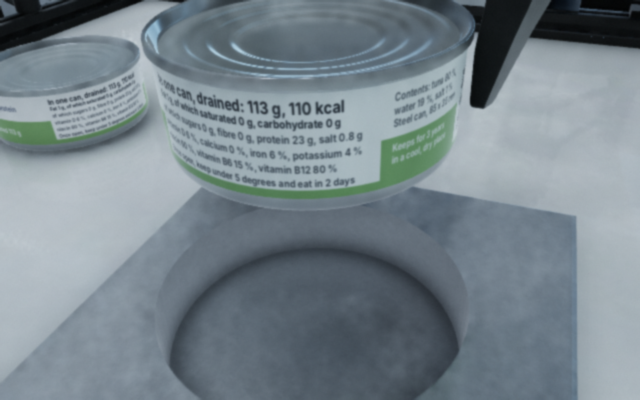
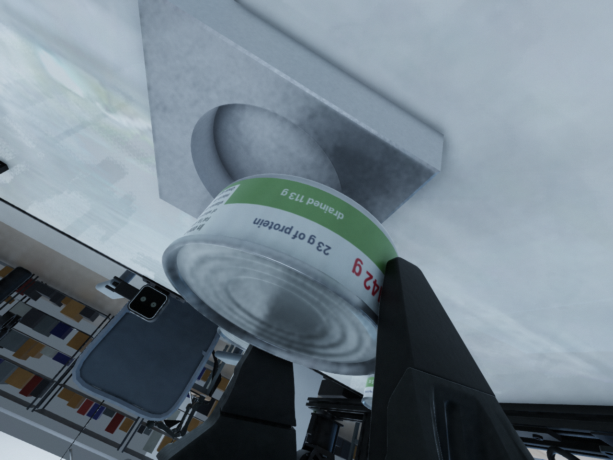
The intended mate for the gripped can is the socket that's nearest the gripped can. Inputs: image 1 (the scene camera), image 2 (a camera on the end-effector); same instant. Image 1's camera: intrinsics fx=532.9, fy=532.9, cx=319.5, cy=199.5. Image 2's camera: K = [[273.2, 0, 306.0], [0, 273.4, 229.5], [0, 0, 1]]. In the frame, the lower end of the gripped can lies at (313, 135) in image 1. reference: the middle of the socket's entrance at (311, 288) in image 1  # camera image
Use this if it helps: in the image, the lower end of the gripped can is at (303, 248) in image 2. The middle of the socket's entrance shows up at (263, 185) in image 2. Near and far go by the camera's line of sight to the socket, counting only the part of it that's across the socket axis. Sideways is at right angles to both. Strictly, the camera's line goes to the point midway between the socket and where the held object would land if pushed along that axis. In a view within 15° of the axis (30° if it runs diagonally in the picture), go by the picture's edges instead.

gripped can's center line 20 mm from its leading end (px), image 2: (285, 286)
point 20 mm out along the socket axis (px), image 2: (245, 211)
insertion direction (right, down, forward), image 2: [0.35, -0.71, 0.61]
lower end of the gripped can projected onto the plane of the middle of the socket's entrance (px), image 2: (324, 204)
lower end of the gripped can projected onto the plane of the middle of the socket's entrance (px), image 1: (316, 215)
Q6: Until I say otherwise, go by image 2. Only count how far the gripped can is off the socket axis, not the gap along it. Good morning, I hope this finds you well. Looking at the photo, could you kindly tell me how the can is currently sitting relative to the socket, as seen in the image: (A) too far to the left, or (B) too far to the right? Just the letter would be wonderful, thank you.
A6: B
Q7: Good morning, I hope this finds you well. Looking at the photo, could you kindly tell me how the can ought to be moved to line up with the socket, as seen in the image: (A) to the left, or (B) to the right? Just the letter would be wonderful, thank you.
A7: A
